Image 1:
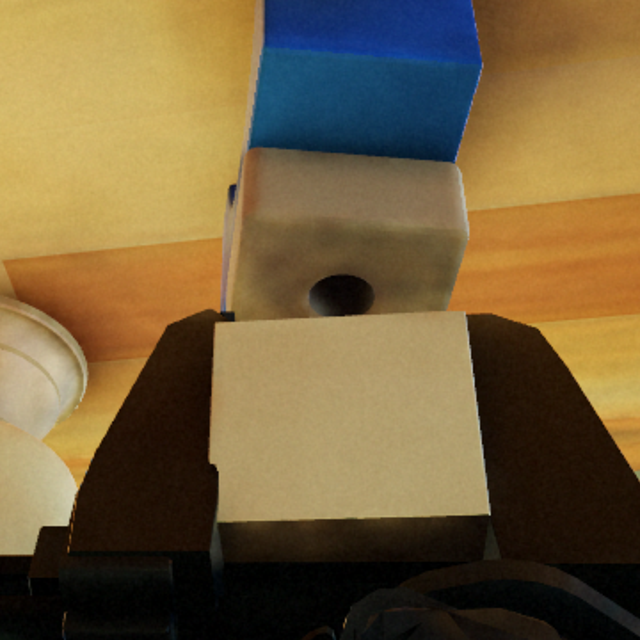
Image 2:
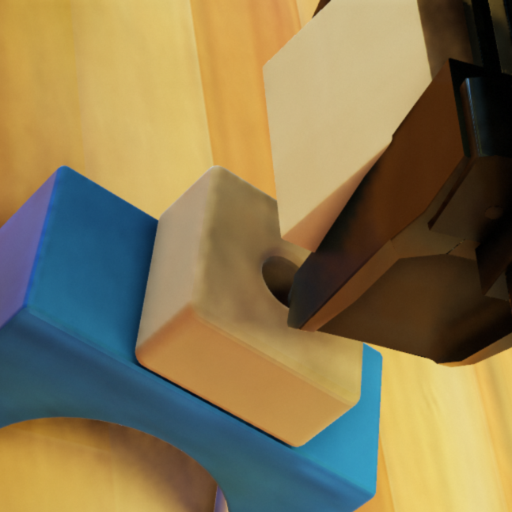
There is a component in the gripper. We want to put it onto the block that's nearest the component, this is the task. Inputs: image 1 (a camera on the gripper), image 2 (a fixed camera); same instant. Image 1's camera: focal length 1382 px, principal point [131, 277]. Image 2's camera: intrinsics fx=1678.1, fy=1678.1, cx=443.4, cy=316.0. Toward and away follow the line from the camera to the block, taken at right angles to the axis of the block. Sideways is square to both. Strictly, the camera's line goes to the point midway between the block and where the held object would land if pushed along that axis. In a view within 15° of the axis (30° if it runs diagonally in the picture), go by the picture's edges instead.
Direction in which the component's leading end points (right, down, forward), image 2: [-0.67, 0.51, 0.54]
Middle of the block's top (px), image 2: [287, 279]

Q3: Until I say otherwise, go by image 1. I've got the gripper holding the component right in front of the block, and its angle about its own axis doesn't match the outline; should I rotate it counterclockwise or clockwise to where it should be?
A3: Rotate it 11° clockwise.

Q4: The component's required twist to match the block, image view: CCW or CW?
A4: CW
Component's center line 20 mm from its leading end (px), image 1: [349, 526]
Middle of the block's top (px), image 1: [341, 298]
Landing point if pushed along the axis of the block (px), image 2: [263, 270]
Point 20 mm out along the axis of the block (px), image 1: [346, 411]
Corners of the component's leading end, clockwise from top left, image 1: [214, 321], [465, 309], [462, 456], [238, 463]
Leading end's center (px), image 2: [356, 189]
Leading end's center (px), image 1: [344, 392]
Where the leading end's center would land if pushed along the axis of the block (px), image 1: [338, 276]

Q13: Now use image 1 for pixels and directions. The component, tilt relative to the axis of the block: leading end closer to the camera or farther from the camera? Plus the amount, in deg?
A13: 0°

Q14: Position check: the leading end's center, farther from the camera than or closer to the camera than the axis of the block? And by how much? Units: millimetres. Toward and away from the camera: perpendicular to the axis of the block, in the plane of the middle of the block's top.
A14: Closer, 4.3 mm

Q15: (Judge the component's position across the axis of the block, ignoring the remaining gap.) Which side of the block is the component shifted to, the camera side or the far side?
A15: The camera side, 4.3 mm.
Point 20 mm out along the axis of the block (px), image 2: [379, 201]
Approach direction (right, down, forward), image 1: [0.07, -0.72, 0.69]
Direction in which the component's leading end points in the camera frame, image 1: [0.07, -0.72, 0.69]
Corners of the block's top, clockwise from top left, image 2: [213, 156], [371, 254], [364, 407], [190, 308]
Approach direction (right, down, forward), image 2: [-0.67, 0.51, 0.54]

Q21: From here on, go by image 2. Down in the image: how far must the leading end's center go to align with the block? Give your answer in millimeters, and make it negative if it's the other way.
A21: 3.2

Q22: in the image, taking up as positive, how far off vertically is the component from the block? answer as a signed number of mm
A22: +3.2 mm

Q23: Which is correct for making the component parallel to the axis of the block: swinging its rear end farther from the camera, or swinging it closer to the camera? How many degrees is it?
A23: 0°

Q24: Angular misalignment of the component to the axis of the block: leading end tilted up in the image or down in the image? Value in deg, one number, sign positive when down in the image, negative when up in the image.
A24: 0
